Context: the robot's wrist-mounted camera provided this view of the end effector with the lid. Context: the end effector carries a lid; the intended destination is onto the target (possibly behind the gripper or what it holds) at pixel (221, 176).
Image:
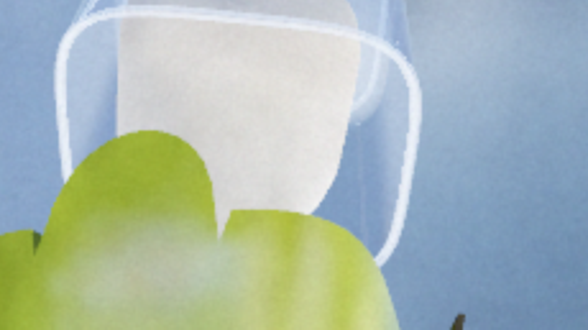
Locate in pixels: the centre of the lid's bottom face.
(202, 253)
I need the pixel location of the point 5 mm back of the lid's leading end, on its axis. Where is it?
(199, 296)
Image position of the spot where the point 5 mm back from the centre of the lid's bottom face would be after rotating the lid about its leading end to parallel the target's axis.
(196, 292)
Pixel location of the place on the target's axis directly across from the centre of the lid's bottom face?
(207, 268)
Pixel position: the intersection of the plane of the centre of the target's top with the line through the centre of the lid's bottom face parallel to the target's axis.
(217, 162)
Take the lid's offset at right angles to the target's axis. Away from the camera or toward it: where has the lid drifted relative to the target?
Toward it
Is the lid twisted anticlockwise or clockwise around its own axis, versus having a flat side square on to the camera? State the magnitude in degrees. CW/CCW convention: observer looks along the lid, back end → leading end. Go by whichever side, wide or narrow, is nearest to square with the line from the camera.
anticlockwise, 18 deg
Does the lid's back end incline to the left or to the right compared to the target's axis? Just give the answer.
right
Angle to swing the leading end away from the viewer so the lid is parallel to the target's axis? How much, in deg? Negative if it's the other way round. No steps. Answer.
+8
